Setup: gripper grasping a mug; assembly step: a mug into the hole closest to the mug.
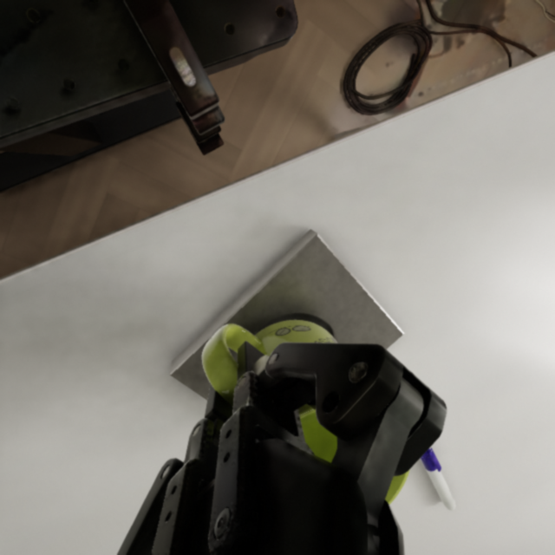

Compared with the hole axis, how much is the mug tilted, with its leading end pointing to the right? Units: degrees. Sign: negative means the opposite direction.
0
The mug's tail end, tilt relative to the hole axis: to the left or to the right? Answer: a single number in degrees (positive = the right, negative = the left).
0
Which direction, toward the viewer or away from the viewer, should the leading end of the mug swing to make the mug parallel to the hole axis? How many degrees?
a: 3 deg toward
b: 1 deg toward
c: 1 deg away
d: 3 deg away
a
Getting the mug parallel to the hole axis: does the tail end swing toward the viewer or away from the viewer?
Away
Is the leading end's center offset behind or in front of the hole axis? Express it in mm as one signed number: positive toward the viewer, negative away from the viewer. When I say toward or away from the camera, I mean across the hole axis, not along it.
8.7
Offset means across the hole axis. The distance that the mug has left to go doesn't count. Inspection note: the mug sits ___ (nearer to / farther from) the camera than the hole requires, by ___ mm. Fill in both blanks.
Nearer to, 8.7 mm
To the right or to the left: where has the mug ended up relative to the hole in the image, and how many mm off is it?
To the left, 4.9 mm
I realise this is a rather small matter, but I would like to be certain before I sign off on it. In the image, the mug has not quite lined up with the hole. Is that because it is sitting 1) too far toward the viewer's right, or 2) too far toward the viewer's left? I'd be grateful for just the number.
2
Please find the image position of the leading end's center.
[290, 369]
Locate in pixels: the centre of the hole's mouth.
[292, 358]
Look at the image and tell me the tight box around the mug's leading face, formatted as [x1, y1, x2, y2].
[236, 319, 340, 414]
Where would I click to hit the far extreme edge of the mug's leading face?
[307, 409]
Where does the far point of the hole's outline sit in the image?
[307, 394]
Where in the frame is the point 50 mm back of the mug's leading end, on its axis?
[307, 413]
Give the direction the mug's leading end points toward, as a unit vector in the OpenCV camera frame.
[-0.18, -0.28, 0.94]
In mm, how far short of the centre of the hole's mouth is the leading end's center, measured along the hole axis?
22.5 mm
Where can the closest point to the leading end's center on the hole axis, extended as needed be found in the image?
[299, 374]
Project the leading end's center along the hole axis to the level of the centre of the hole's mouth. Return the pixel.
[283, 353]
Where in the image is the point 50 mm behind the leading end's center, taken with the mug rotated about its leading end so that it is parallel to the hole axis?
[309, 416]
